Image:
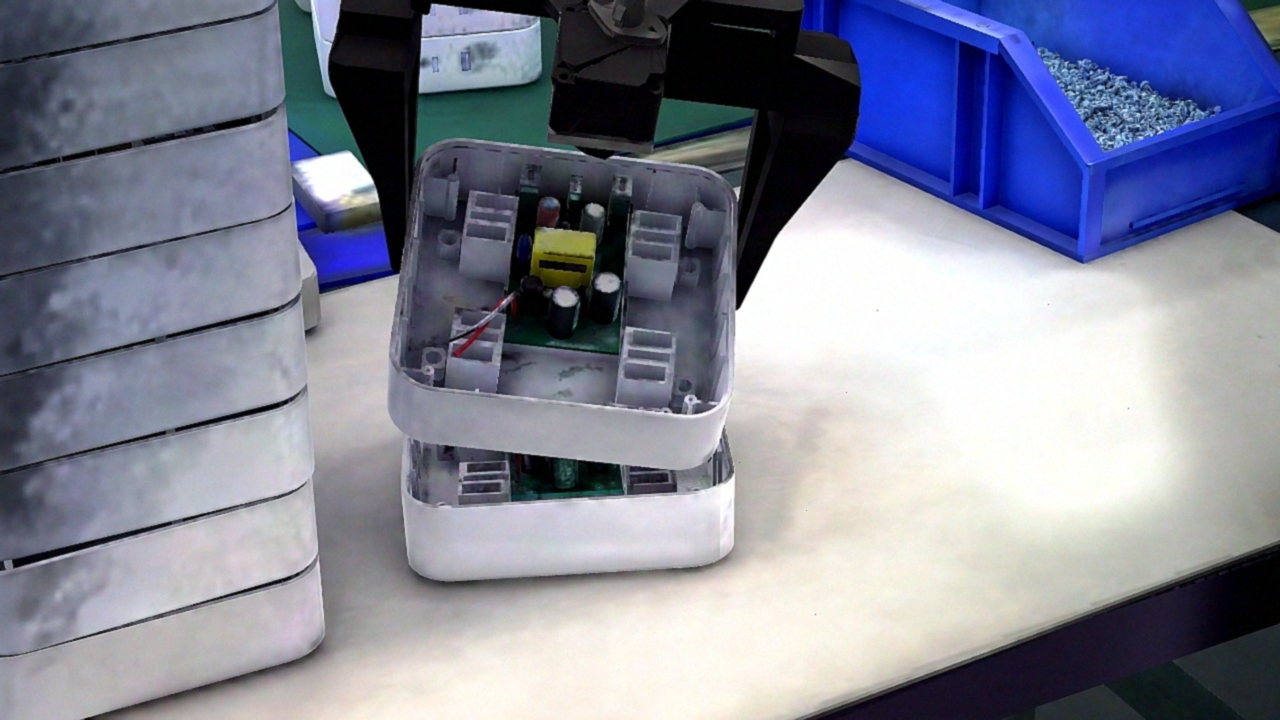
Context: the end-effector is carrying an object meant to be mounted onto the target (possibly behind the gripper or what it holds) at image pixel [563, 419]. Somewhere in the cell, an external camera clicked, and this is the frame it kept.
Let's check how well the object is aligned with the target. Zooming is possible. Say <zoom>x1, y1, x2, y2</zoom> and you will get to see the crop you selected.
<zoom>220, 0, 900, 680</zoom>
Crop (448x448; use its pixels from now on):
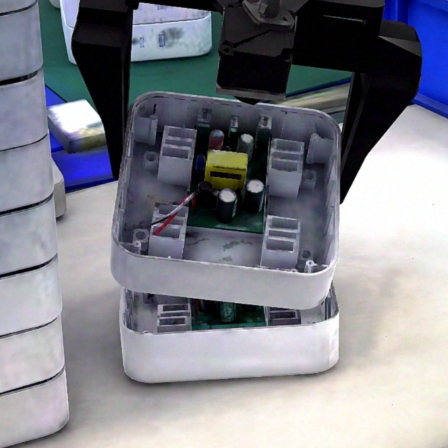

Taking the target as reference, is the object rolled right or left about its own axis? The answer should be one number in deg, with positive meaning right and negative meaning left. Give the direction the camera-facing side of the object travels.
-5.6

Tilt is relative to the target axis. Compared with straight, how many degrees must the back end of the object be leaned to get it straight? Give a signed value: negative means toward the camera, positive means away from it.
+24.2°

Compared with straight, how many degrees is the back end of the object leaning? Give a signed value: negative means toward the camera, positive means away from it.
-24.2°

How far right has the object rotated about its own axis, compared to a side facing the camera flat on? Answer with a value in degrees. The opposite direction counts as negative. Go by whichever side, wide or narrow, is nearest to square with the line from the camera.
2.9

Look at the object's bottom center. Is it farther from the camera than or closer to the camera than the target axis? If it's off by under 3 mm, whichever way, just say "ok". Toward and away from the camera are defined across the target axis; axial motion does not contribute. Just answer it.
ok
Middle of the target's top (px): (226, 276)
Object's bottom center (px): (225, 215)
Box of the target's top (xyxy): [117, 222, 343, 337]
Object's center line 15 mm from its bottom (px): (228, 193)
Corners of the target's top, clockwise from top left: (121, 233), (321, 222), (343, 324), (117, 337)
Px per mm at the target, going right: 2.3
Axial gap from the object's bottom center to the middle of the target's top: 29.9 mm
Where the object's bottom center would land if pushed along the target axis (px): (227, 275)
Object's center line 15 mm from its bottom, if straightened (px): (223, 184)
